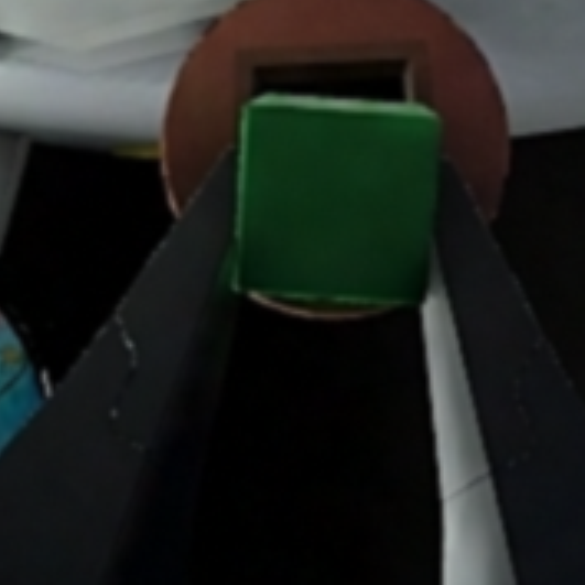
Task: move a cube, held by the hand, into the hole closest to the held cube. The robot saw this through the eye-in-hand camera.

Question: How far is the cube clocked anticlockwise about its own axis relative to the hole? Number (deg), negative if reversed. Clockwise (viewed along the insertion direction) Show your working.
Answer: Across its leading end, its midline runs from (259, 171) to (418, 182)
Matched to the hole, that would run from (259, 181) to (419, 173)
So it's rolled about 7° clockwise
Answer: -7

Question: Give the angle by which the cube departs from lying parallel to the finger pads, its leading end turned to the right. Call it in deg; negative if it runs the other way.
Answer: 0

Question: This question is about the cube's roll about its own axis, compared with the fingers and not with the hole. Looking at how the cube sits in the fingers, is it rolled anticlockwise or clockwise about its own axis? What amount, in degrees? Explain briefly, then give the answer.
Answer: Across its leading end, its midline runs from (259, 171) to (418, 182)
Square in the fingers, that would run from (259, 172) to (418, 181)
So it's rolled about 1° clockwise
Answer: Clockwise, 1°

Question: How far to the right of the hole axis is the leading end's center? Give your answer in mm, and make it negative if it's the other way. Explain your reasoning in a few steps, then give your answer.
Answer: Leading end at (339, 178), hole at (335, 141)
Gap along the axis ≈ 7.6 mm
Pushed straight in, it lands at (339, 181)
Its miss has a component of 4.3 px to the right
Scale that way ≈ 5.63 px/mm
Offset = 4.3 / 5.63 = 0.8 mm
Answer: 0.8

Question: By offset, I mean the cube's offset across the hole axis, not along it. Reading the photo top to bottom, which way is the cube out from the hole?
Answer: Toward the bottom

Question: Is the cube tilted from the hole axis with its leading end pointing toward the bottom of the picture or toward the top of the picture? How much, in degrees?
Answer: Up, 13°
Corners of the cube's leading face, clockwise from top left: (264, 93), (424, 104), (412, 259), (255, 248)
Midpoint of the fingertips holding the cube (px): (346, 163)
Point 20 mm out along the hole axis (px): (334, 124)
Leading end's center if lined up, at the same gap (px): (334, 135)
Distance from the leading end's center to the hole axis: 7.3 mm
